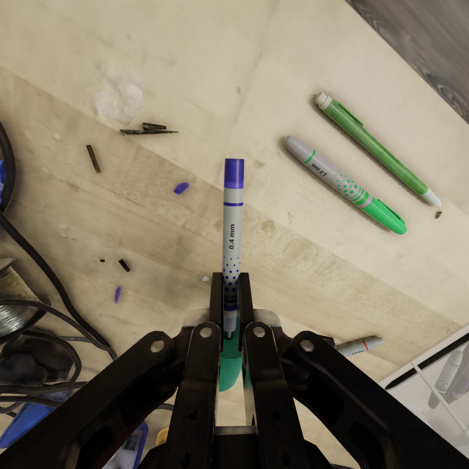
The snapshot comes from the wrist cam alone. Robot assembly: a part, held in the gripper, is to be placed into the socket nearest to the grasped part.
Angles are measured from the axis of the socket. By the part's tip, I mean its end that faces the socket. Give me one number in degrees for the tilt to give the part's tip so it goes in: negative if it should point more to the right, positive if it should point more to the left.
+13°

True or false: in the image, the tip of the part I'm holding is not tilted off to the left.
True

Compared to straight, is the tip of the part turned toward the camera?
Yes

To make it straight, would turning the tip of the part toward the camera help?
No

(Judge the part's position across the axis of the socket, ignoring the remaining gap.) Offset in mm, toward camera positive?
2.6 mm

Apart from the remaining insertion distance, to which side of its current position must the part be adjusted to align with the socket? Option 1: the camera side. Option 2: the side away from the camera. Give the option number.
2
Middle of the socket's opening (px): (227, 334)
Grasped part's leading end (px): (229, 337)
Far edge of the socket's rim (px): (229, 329)
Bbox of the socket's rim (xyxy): [221, 328, 233, 340]
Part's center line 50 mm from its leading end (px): (231, 271)
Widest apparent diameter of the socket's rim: 13 px
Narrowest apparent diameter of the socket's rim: 11 px
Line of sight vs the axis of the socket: 40°
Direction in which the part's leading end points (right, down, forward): [-0.03, 0.94, 0.33]
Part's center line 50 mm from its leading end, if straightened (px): (249, 279)
